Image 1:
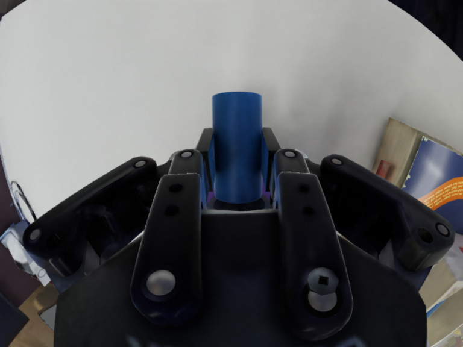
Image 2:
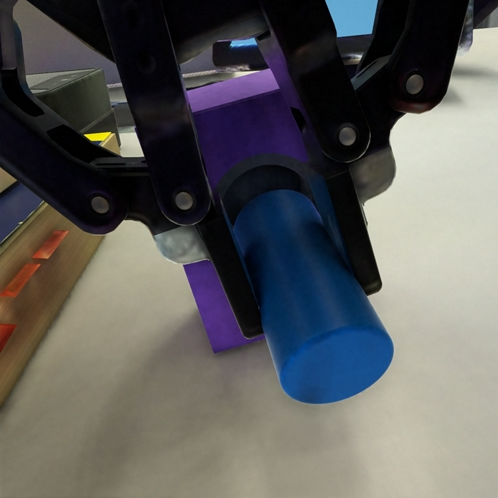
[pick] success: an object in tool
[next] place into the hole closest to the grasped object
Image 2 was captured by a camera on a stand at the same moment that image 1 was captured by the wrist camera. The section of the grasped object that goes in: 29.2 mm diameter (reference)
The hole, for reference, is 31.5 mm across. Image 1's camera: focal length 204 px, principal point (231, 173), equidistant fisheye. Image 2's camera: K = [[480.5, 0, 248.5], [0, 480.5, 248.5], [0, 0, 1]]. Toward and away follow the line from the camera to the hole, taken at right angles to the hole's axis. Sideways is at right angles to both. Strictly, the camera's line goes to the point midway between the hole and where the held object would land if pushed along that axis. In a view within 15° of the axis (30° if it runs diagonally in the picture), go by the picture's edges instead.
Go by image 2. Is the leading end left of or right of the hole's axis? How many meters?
0.0000 m
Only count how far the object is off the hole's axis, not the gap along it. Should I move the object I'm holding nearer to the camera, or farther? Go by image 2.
I should move it nearer.
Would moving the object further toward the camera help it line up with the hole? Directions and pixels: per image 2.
Yes
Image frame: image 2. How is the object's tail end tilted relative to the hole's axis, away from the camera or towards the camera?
Away
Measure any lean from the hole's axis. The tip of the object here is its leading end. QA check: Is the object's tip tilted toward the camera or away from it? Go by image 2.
The tip is tilted 11° toward the camera.
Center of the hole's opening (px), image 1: (239, 204)
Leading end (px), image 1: (238, 195)
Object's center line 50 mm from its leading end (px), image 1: (237, 112)
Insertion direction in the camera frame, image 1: [0.03, 0.92, 0.40]
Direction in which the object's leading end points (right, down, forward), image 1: [0.02, 0.98, 0.21]
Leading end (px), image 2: (275, 225)
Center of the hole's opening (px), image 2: (267, 209)
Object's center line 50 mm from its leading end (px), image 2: (324, 337)
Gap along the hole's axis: 0.0036 m
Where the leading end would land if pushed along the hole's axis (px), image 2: (273, 221)
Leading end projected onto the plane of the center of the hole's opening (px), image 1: (238, 200)
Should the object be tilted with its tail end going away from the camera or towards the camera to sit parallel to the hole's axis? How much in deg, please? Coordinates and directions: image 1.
Towards, 11 degrees
